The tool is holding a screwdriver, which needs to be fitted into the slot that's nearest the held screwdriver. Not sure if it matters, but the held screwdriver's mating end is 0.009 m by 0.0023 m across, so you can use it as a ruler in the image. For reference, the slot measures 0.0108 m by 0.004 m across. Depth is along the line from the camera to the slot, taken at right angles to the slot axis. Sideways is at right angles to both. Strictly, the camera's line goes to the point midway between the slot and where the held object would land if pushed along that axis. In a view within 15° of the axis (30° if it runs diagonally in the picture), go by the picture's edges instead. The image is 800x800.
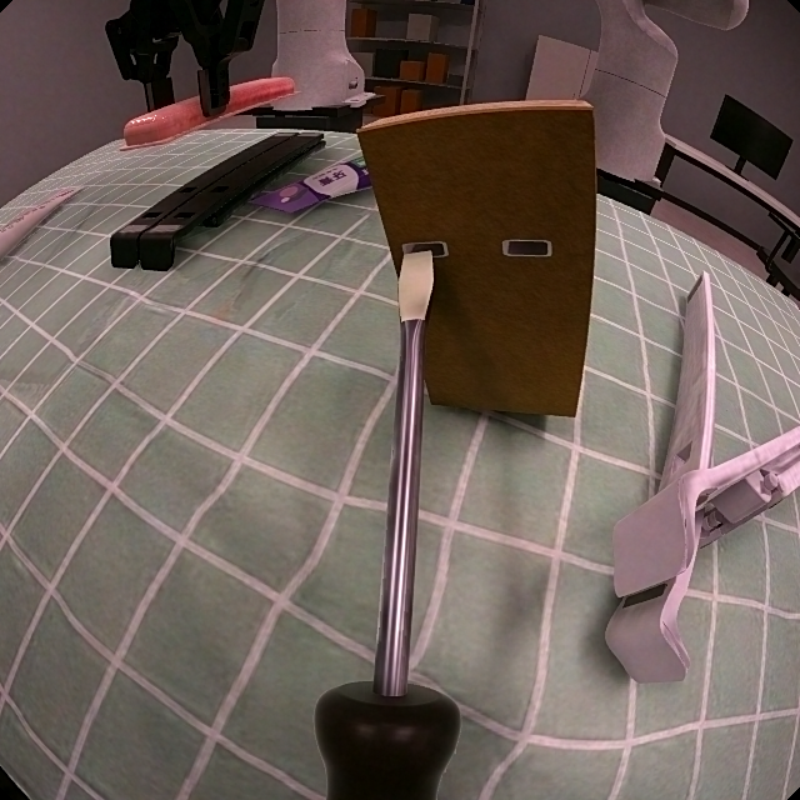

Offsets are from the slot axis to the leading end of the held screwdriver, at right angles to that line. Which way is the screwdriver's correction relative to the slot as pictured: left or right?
Right
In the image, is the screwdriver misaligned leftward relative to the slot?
Yes
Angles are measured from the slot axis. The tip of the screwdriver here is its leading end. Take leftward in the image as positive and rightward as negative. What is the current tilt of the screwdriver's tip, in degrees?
17°
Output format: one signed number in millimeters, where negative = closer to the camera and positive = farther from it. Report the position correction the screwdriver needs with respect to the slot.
-1
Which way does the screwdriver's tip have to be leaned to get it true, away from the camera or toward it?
Away
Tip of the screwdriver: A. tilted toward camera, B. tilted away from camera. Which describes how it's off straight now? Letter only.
A
